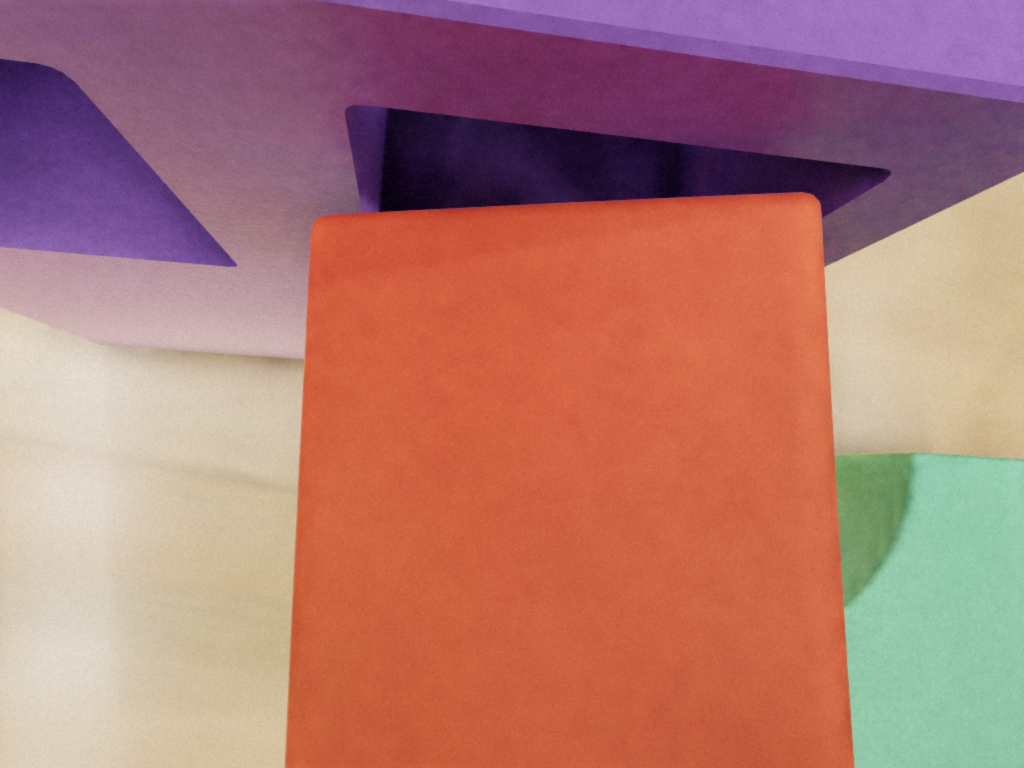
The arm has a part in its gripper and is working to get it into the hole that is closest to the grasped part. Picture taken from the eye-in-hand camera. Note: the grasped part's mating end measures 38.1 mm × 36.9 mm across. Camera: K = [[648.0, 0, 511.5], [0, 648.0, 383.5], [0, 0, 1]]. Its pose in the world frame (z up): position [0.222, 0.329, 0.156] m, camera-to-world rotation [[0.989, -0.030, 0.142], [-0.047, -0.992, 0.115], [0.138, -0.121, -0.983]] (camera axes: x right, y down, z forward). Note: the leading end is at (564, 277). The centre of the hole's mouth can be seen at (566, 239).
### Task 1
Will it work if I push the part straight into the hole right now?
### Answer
No. Turn the part 16° clockwise, as seen from its tail end. Then slide it straight in.

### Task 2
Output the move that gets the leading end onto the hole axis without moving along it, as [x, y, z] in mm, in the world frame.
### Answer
[0.1, 0.0, 0.3]

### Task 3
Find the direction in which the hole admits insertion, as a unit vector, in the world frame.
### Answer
[0.09, 1.00, 0.00]

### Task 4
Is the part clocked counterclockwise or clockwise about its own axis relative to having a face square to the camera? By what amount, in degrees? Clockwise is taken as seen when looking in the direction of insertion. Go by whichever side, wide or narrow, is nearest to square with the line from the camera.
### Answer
counterclockwise, 3°

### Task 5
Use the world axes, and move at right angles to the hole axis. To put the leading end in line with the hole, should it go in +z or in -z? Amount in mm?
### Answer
0 mm

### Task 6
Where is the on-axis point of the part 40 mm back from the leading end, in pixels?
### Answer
(563, 705)

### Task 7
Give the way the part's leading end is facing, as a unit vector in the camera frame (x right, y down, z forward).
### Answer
[0.01, -0.99, 0.14]

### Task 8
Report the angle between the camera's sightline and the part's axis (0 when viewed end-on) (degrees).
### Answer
72°

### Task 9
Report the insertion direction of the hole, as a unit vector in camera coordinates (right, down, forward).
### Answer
[0.05, -0.99, 0.13]

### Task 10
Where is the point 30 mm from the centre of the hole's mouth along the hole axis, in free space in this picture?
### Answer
(555, 548)

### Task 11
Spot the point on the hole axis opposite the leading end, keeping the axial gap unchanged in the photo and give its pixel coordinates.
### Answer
(565, 277)

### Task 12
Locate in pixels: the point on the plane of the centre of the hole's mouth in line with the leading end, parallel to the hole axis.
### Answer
(565, 240)
